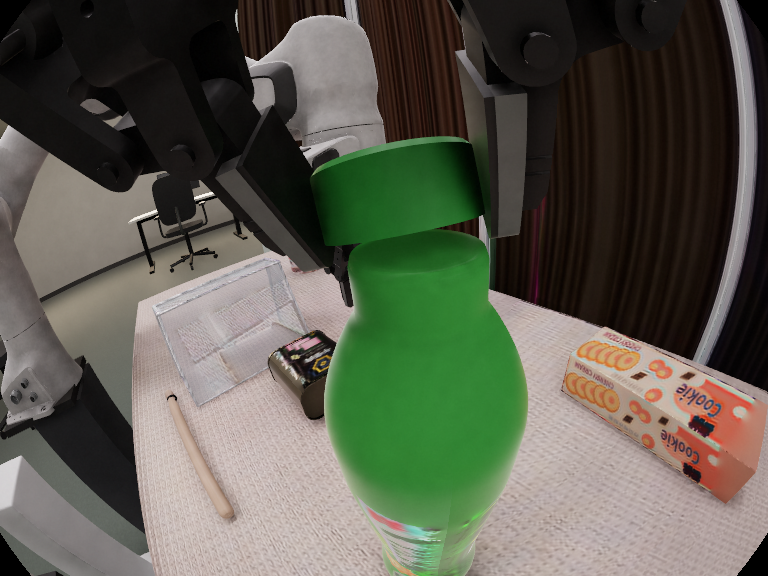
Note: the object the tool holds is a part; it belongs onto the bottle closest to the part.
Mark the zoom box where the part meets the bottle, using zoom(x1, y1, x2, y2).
zoom(280, 100, 560, 380)
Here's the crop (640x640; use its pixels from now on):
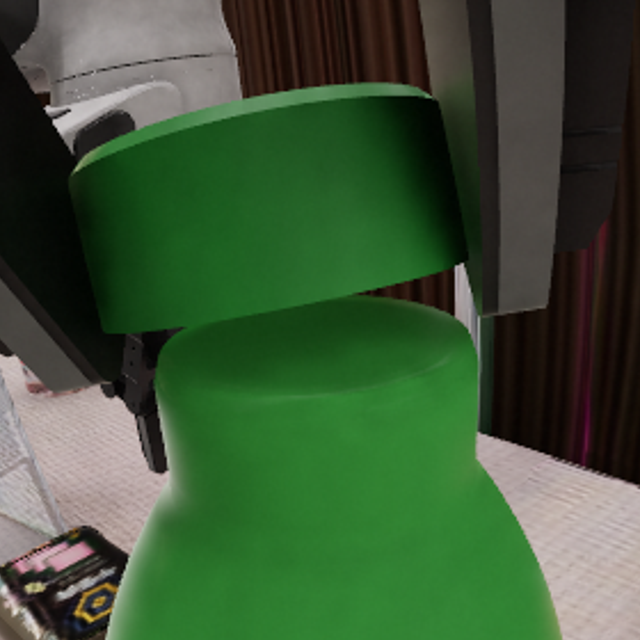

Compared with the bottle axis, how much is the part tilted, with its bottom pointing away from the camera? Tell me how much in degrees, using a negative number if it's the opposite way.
-10

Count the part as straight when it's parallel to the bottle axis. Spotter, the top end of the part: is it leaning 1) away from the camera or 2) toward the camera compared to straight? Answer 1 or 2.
1

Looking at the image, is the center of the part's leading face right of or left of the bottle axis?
Left

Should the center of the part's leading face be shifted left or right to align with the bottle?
Right

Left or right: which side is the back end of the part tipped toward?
Left

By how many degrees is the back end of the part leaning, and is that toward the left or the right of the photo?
7°, toward the left.

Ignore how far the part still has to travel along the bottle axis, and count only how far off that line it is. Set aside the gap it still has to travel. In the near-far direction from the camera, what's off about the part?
It's too far from the camera.

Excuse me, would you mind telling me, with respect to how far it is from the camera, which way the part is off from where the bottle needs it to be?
Too far from the camera

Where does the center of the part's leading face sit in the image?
(285, 286)

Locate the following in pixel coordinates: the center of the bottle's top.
(314, 337)

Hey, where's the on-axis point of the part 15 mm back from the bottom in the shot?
(255, 151)

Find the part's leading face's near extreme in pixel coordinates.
(278, 309)

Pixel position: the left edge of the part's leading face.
(108, 324)

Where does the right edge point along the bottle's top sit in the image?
(471, 327)

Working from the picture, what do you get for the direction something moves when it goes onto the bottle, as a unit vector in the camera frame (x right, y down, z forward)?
[0.11, 0.90, 0.43]

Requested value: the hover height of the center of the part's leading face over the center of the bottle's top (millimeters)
4.5 mm

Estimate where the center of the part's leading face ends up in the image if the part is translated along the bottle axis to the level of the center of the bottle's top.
(288, 325)

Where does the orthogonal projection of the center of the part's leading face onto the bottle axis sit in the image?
(310, 296)

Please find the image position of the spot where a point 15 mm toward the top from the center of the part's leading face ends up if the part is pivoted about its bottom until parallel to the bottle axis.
(271, 148)
